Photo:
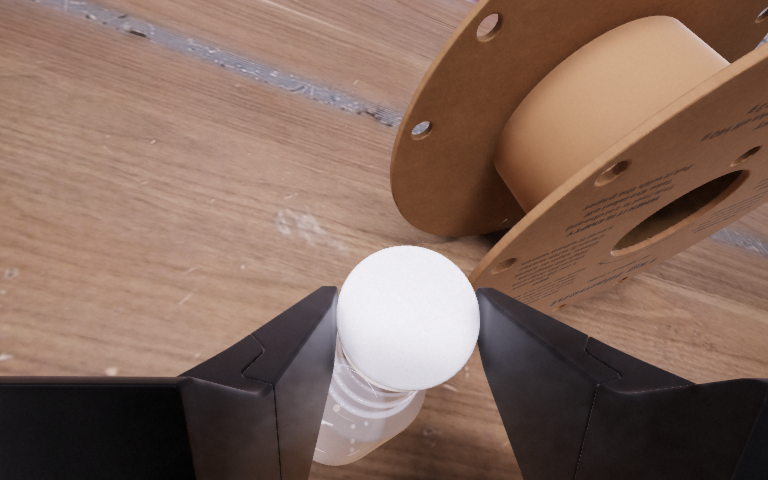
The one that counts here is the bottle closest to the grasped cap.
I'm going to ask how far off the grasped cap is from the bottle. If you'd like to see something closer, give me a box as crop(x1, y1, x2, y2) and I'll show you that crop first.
crop(290, 220, 480, 410)
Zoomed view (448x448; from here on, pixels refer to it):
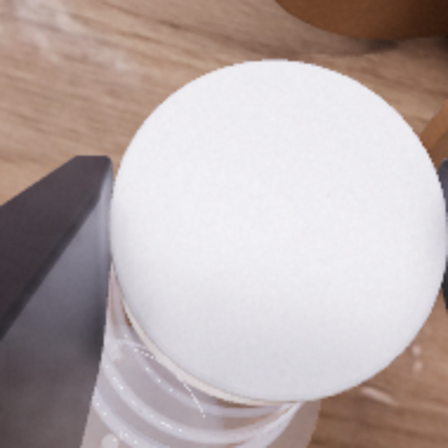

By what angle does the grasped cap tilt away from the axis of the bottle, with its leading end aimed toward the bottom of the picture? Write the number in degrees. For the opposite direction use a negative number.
-16

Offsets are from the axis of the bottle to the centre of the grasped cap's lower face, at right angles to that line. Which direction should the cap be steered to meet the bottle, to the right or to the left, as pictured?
It should be steered to the left.

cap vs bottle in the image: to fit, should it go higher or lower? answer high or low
low

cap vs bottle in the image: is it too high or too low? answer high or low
high
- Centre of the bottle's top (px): (231, 292)
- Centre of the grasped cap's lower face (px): (263, 246)
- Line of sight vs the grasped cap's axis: 10 deg
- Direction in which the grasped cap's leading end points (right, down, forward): [-0.06, 0.34, 0.94]
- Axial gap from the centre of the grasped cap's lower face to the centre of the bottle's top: 9 mm
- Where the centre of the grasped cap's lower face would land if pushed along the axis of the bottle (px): (242, 273)
